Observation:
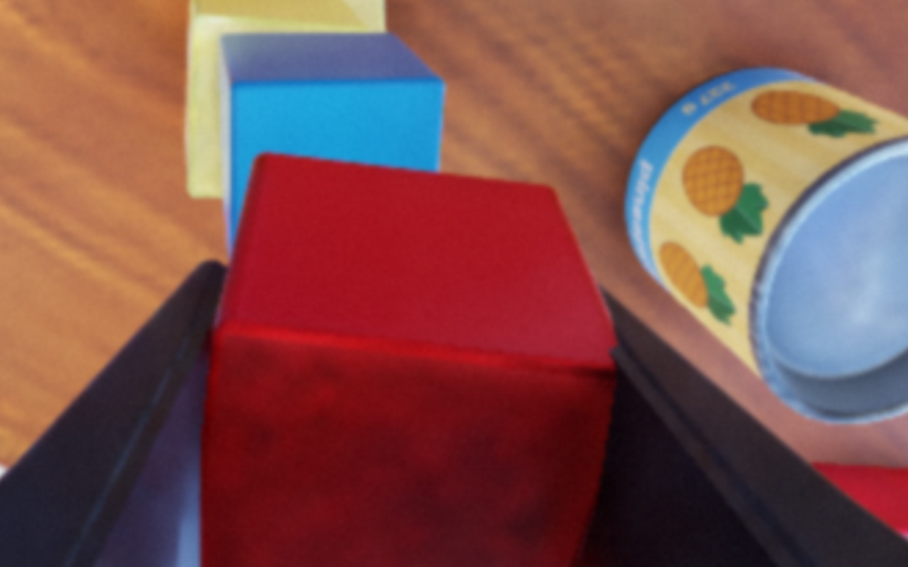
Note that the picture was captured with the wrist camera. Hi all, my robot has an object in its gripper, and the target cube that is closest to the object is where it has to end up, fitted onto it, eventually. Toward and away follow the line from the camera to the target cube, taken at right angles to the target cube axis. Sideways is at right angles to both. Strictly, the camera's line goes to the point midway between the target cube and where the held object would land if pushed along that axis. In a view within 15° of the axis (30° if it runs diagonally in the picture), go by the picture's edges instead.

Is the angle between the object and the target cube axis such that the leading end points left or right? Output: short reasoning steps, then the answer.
Leading end at (384, 293)
20 mm back along its center line: (391, 426)
If it were straight, that would be at (437, 408)
The difference has a component of 49.4 px left
At about 12.07 px/mm, that's 49.4 / 12.07 = 4.1 mm
Its rear end leans asin(4.1 / 20) = 12° that way, so its leading end points right
=> Right
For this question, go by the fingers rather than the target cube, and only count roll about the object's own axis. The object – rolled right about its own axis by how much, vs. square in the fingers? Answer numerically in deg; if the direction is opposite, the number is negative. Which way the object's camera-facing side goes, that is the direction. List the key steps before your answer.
Across its leading end, its midline runs from (239, 275) to (527, 310)
Square in the fingers, that would run from (238, 288) to (529, 298)
So it's rolled about 6° right
=> +6
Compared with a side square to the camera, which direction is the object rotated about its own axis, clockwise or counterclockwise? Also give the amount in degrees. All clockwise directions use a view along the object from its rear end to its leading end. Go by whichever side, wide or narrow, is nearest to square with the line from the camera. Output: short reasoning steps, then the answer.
Across its leading end, its midline runs from (239, 275) to (527, 310)
Square to the camera, that would run from (239, 300) to (530, 286)
So it's rolled about 12° clockwise
=> Clockwise, 12 deg
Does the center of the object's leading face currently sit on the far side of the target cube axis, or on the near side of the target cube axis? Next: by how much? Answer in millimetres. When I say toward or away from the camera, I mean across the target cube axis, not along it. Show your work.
Leading end at (384, 293), target cube at (337, 183)
Gap along the axis ≈ 33.6 mm
Pushed straight on, it lands at (329, 175)
Its miss has a component of 10.8 px to the near side
Scale that way ≈ 6.75 px/mm
Offset = 10.8 / 6.75 = 1.6 mm
=> Near side, 1.6 mm
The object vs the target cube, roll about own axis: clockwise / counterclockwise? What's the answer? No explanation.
Clockwise
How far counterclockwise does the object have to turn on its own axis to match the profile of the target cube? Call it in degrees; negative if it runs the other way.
+6
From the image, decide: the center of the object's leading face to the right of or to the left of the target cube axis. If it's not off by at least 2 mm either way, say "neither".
neither
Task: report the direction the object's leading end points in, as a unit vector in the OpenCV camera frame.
[0.00, -0.42, 0.91]
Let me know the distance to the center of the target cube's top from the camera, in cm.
12.8 cm
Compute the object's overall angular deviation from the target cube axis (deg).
12 deg
